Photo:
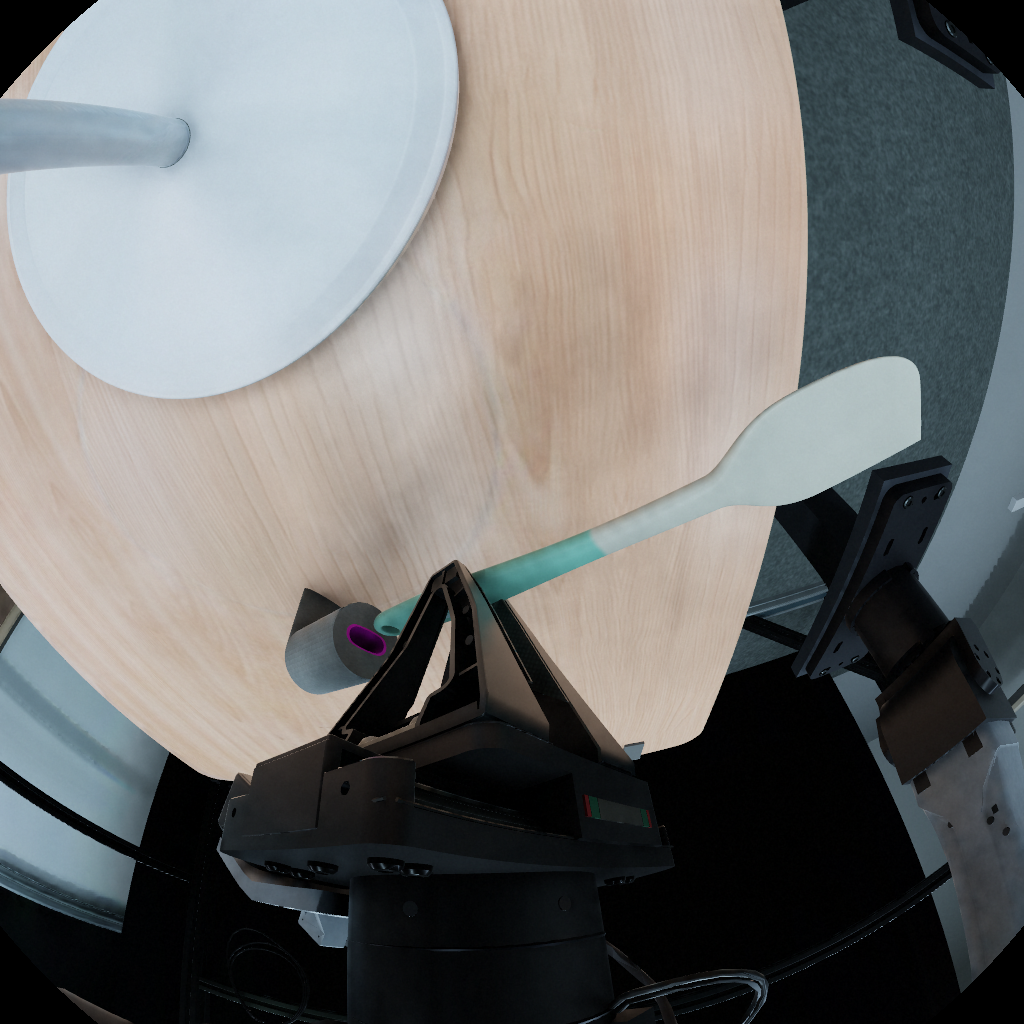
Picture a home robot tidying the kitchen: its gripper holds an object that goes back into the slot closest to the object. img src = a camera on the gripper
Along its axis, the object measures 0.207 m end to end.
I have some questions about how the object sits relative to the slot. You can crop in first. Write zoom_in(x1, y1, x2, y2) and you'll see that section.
zoom_in(350, 580, 450, 680)
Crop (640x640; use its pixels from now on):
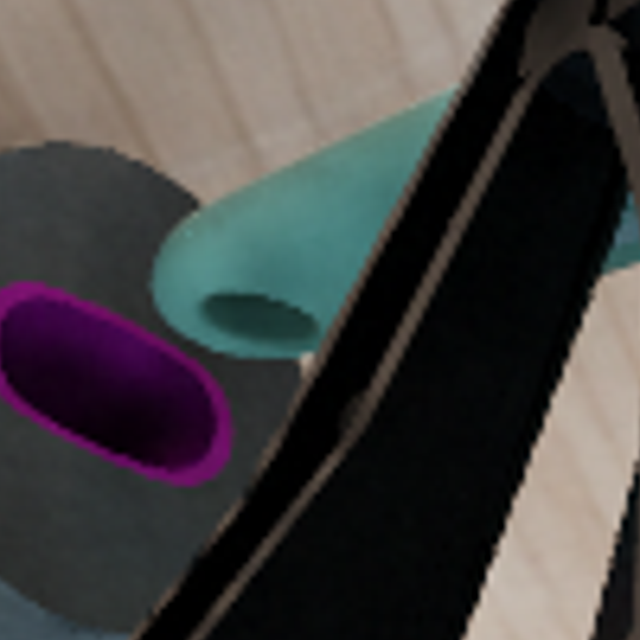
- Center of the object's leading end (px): [189, 310]
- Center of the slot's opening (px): [108, 385]
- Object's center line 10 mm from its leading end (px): [283, 275]
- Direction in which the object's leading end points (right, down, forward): [-0.78, 0.39, 0.48]
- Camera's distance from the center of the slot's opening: 20.0 cm
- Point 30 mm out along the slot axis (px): [386, 270]
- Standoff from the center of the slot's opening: 8.2 mm

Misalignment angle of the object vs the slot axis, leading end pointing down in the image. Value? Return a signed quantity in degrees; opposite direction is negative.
-2

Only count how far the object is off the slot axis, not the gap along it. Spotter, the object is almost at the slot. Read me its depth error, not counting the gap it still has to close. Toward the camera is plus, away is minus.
-2.6 mm
